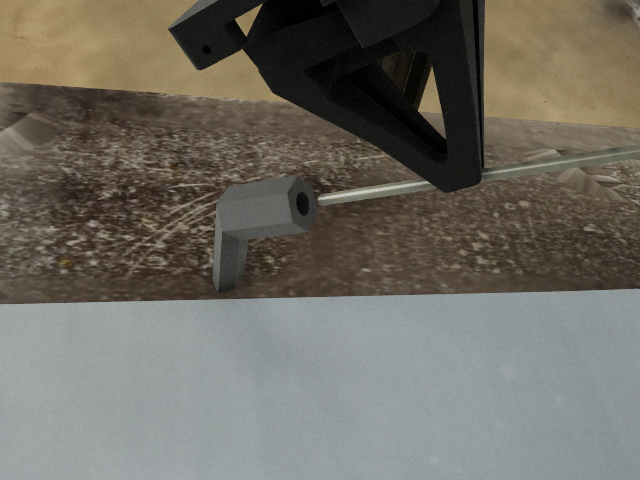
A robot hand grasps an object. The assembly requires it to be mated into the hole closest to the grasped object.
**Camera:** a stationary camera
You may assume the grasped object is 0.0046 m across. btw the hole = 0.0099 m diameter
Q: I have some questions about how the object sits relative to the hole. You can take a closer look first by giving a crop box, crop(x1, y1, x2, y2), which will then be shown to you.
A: crop(280, 150, 410, 280)
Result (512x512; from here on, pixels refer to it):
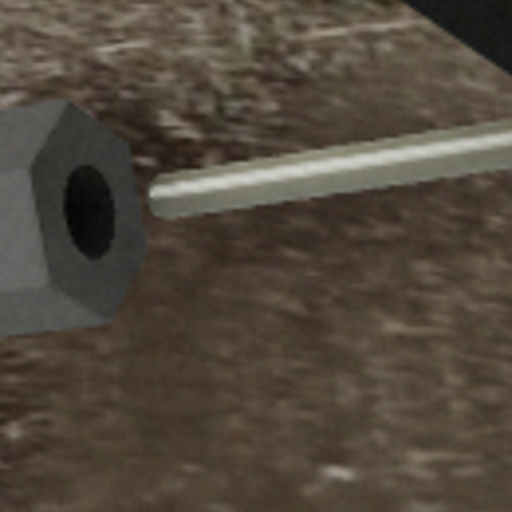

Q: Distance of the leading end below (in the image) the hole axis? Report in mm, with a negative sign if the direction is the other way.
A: -0.4

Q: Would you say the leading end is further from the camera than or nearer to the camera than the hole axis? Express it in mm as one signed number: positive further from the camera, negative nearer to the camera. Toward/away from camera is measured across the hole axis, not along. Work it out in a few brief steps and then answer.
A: Leading end at [155, 198], hole at [90, 211]
Gap along the axis ≈ 4.7 mm
Pushed straight in, it lands at [117, 203]
Its miss has a component of 27.5 px further from the camera
Scale that way ≈ 5.05 px/mm
Offset = 27.5 / 5.05 = 5.4 mm
Answer: 5.4
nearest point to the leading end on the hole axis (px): [129, 206]
